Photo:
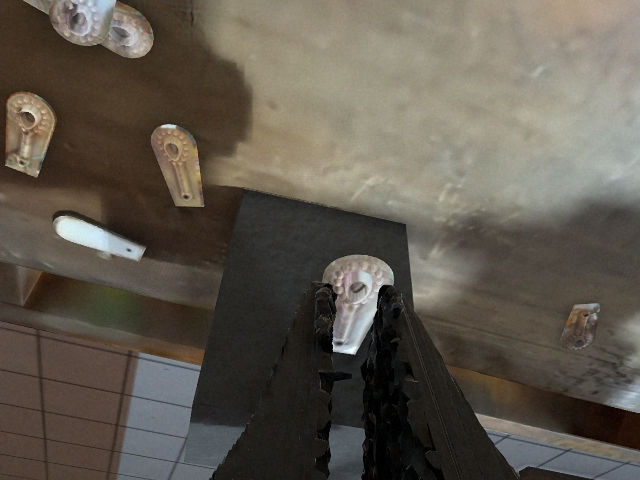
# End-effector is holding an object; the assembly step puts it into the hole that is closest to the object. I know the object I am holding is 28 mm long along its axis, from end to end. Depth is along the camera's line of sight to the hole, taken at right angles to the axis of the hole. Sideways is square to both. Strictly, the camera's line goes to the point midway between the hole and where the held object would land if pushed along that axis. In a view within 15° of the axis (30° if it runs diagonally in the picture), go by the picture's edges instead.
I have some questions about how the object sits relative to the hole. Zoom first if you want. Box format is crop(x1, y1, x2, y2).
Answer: crop(260, 210, 500, 450)
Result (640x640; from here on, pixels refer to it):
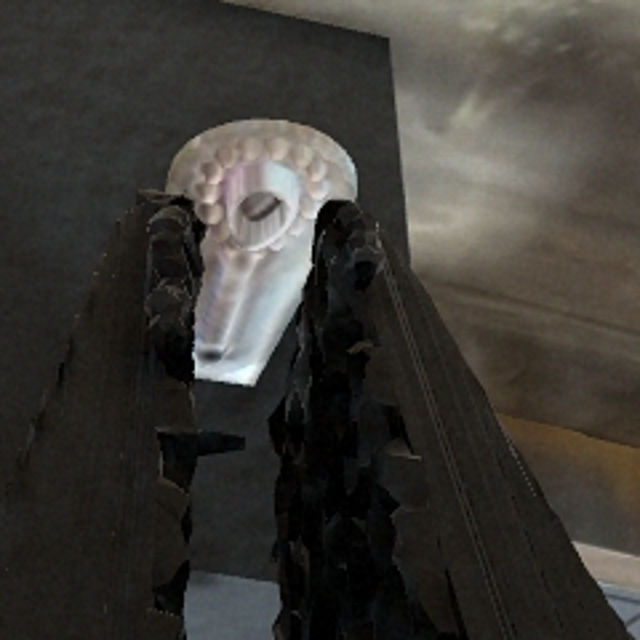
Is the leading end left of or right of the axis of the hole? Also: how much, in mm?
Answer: left, 0.7 mm
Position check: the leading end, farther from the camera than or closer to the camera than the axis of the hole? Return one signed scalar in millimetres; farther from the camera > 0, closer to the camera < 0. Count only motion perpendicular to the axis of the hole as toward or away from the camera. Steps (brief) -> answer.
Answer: Leading end at x=198, y=374, hole at x=173, y=441
Gap along the axis ≈ 13.4 mm
Pushed straight in, it lands at x=155, y=458
Its miss has a component of 23.9 px closer to the camera
Scale that way ≈ 10.7 px/mm
Offset = 23.9 / 10.7 = 2.2 mm
=> -2.2
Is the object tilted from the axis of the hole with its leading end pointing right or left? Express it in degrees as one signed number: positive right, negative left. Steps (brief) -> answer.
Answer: Leading end at x=198, y=374
20 mm back along its center line: x=255, y=209
If it were straight, that would be at x=279, y=215
The difference has a component of 23.5 px left
At about 15.62 px/mm, that's 23.5 / 15.62 = 1.5 mm
Its rear end leans asin(1.5 / 20) = 4° that way, so its leading end points right
=> 4
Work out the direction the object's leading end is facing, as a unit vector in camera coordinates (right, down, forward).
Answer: [-0.16, 0.68, 0.71]
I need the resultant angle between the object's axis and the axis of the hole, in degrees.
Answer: 5°
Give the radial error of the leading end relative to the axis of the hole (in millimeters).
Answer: 2.3 mm
